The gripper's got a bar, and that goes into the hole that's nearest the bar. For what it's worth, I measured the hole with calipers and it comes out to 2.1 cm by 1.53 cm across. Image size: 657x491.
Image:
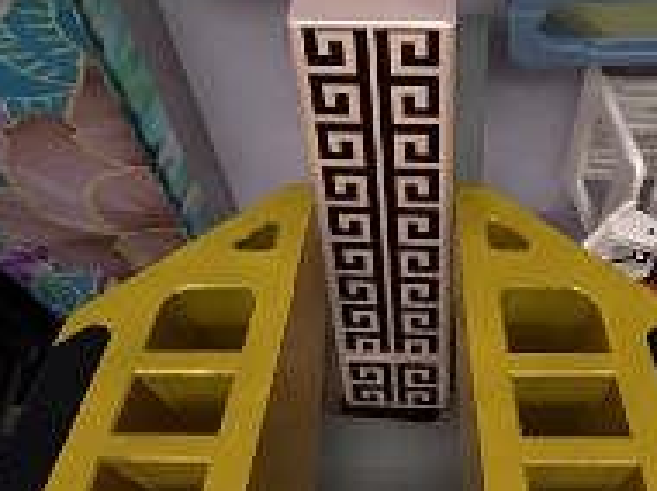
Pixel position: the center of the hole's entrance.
(385, 378)
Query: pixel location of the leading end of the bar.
(397, 379)
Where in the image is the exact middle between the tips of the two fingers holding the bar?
(388, 200)
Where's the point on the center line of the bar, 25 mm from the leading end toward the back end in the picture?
(392, 295)
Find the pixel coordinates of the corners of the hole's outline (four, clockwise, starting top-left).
(334, 335), (445, 343), (439, 423), (324, 414)
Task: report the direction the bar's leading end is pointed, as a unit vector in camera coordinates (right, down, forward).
[0.02, 0.66, 0.75]
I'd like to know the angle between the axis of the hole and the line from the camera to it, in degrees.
19
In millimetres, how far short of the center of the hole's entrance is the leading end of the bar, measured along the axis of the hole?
3.2 mm
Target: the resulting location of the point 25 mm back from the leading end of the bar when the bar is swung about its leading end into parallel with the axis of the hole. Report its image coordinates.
(392, 325)
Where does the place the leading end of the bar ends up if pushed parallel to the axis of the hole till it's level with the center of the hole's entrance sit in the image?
(398, 385)
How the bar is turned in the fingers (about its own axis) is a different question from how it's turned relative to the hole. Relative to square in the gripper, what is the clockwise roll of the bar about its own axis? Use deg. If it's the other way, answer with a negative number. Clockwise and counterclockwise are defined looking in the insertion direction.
2
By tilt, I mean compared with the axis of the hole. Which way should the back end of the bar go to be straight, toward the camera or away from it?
Toward the camera, by 12°.
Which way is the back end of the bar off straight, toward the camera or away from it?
Away from the camera, by 12°.
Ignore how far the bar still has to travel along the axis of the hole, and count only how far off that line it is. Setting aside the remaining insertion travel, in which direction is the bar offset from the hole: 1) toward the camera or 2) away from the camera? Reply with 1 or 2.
1
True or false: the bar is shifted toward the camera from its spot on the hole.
True
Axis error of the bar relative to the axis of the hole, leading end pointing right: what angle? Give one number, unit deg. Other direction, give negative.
-1
